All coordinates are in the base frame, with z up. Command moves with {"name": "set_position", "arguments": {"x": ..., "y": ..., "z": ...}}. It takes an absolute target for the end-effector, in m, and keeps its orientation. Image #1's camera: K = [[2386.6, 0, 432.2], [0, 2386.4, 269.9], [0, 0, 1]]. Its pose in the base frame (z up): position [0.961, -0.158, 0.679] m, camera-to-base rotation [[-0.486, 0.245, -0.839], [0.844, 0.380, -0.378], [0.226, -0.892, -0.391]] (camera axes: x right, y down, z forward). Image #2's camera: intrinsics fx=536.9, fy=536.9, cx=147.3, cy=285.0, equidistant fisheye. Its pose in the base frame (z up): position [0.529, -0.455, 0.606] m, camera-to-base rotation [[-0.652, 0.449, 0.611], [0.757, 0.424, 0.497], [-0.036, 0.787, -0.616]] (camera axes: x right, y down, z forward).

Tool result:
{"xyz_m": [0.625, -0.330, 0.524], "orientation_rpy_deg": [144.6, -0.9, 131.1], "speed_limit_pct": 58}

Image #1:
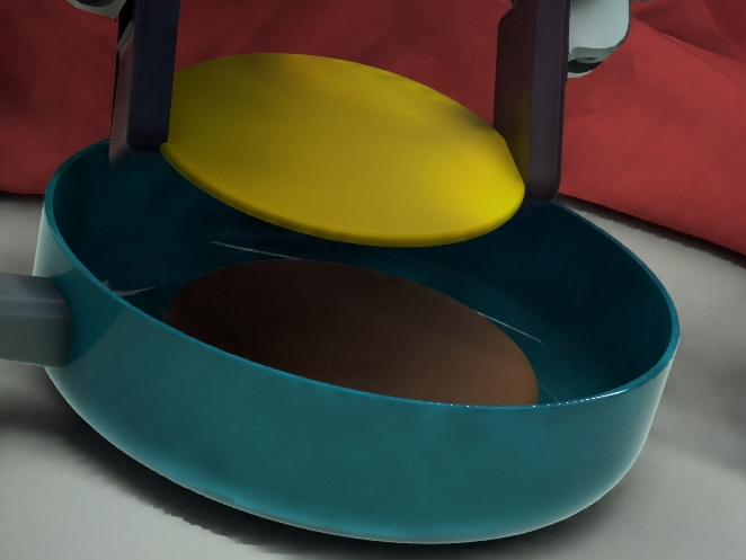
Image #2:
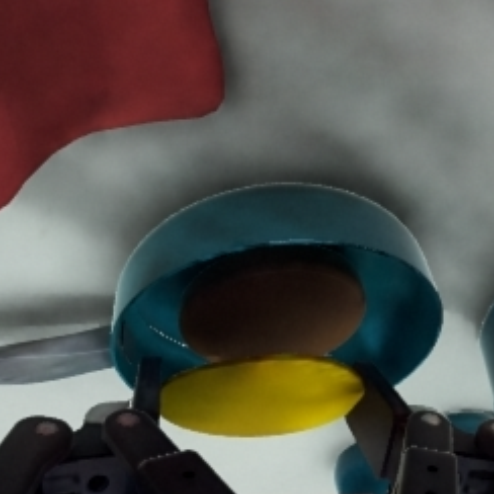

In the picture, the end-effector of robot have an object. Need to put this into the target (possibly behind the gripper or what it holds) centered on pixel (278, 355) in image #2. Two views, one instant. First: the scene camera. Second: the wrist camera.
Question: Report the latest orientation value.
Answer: [144.6, -0.9, 131.1]
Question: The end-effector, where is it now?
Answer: [0.625, -0.330, 0.524]
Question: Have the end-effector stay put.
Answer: {"name": "set_position", "arguments": {"x": 0.625, "y": -0.330, "z": 0.524}}
